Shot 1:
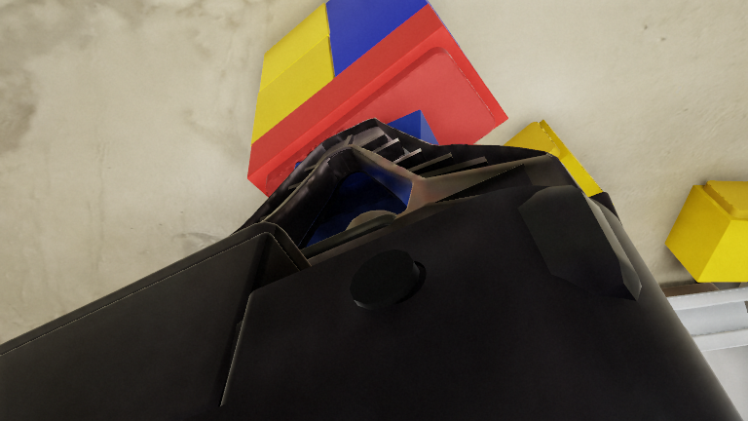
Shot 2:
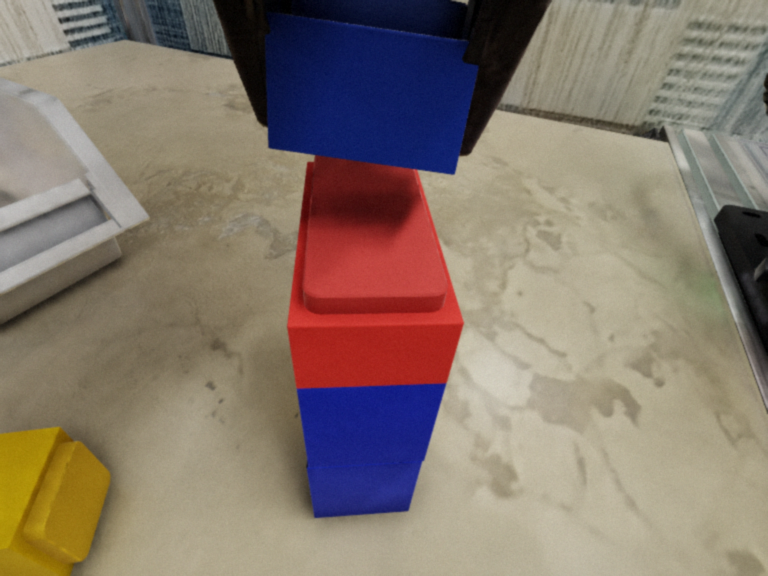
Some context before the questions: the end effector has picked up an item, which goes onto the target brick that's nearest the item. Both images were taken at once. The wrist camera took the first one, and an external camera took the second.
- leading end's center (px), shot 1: (388, 190)
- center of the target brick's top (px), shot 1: (379, 157)
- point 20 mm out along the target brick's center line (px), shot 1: (389, 201)
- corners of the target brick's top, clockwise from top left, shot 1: (259, 188), (444, 46), (501, 126), (326, 248)
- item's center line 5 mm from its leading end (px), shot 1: (386, 202)
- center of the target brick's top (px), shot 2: (368, 206)
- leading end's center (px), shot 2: (370, 140)
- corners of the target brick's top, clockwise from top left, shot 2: (314, 149), (410, 151), (452, 294), (299, 297)
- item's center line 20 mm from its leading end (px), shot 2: (382, 23)
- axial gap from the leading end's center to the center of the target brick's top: 15.5 mm
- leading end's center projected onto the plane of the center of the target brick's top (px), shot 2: (367, 207)
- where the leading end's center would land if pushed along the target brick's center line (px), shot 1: (380, 157)
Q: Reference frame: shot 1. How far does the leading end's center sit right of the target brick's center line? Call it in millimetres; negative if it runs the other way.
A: 0.3
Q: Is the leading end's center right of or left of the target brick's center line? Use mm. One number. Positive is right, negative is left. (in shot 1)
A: 0.3
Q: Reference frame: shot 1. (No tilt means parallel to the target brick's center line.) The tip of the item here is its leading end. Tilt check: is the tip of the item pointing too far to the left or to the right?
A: right
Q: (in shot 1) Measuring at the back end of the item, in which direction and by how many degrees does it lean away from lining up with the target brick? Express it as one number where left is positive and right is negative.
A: +10°
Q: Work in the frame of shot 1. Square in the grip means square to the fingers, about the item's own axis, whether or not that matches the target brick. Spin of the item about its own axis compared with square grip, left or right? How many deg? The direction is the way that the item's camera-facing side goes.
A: 0°
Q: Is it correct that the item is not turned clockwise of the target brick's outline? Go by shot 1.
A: No
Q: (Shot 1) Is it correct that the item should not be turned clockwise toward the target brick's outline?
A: Yes
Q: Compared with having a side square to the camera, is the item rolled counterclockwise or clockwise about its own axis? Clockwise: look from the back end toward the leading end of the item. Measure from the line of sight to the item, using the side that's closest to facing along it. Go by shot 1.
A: counterclockwise
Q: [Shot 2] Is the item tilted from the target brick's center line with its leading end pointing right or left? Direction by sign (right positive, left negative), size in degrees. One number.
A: -4
